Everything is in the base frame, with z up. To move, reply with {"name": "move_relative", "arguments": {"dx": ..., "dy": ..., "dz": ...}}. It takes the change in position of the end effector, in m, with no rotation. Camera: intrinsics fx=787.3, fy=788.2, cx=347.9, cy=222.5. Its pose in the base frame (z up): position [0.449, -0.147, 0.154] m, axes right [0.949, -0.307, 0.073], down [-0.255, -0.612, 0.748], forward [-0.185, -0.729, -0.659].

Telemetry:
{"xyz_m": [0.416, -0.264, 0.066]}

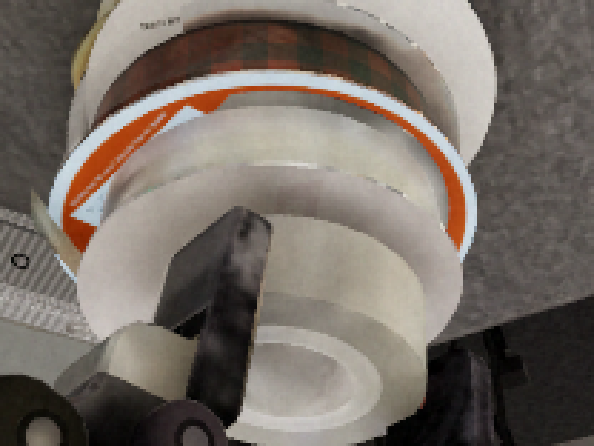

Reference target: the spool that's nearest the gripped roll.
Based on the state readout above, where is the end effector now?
[0.416, -0.264, 0.066]
